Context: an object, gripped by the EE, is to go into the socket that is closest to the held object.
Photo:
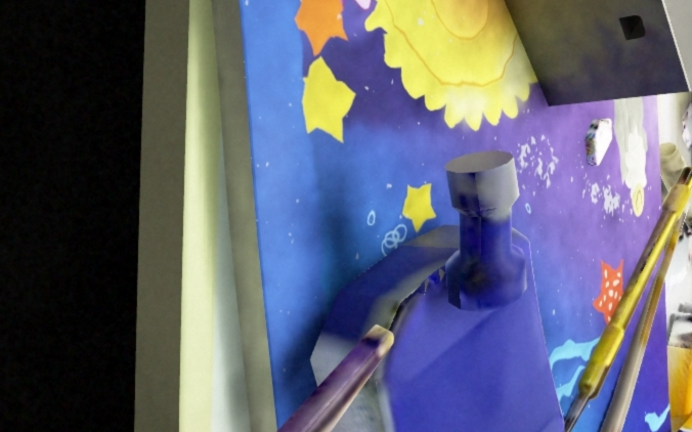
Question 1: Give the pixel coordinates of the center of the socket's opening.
(633, 27)
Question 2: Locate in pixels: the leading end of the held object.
(387, 331)
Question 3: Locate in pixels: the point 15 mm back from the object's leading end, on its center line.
(323, 411)
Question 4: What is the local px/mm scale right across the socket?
4.7
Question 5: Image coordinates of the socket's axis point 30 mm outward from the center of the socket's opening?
(577, 106)
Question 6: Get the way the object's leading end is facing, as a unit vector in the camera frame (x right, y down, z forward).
[0.59, -0.64, 0.50]
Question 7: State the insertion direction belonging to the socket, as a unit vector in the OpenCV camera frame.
[0.55, -0.63, 0.55]
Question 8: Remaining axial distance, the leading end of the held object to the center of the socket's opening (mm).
88 mm
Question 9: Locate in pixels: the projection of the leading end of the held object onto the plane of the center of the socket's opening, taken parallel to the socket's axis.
(607, 33)
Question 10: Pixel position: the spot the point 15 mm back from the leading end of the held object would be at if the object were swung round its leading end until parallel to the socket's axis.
(327, 413)
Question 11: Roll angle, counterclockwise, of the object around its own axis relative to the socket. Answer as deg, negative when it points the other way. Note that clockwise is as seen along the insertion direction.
-16
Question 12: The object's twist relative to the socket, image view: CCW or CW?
CW
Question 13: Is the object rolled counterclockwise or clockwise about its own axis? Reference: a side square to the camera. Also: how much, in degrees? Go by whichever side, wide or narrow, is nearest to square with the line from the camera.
Counterclockwise, 35 degrees
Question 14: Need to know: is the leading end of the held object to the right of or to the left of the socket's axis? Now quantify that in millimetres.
Left, 4 mm
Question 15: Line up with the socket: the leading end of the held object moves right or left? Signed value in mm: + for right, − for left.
4
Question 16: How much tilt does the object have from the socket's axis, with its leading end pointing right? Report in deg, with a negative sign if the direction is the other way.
2
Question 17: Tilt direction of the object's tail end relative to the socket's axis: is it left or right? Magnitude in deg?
Left, 2 degrees
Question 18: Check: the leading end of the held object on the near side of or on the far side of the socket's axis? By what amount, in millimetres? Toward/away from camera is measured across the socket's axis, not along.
Far side, 5 mm
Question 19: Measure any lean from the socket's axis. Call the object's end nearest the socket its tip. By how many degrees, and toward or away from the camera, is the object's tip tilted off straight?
3 degrees, toward the camera.
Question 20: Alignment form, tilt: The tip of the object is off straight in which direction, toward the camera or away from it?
The tip is off straight by 3° toward the camera.
